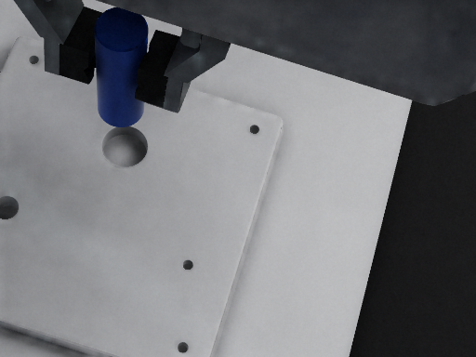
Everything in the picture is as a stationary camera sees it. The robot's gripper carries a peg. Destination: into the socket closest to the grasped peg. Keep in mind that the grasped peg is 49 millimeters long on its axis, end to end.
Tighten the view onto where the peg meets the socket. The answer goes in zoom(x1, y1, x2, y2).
zoom(20, 0, 240, 220)
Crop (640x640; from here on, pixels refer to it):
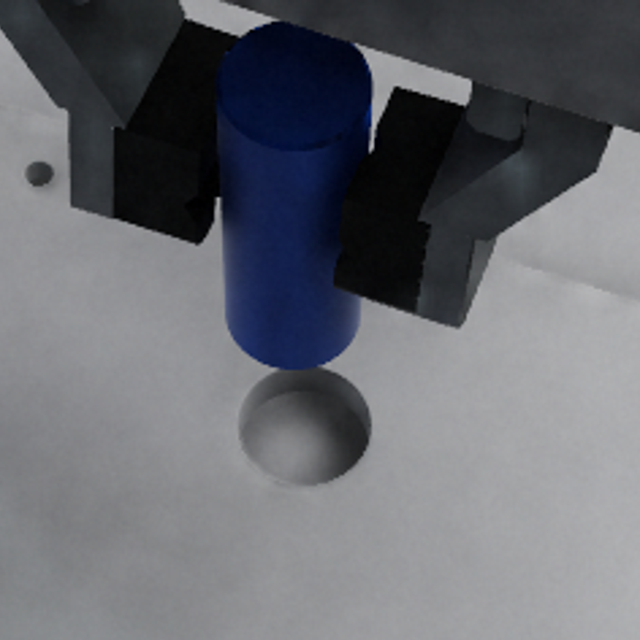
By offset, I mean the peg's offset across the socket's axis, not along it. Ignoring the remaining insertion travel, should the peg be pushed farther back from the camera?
Yes.
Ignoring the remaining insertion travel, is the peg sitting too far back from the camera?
No.
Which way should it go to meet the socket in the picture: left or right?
Right
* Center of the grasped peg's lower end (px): (293, 312)
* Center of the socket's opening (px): (304, 424)
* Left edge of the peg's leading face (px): (224, 312)
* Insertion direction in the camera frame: [-0.11, 0.40, 0.91]
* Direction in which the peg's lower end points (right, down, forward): [-0.12, 0.41, 0.90]
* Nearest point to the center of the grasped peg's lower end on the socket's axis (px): (302, 302)
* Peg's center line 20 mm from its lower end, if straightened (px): (291, 228)
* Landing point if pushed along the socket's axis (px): (295, 434)
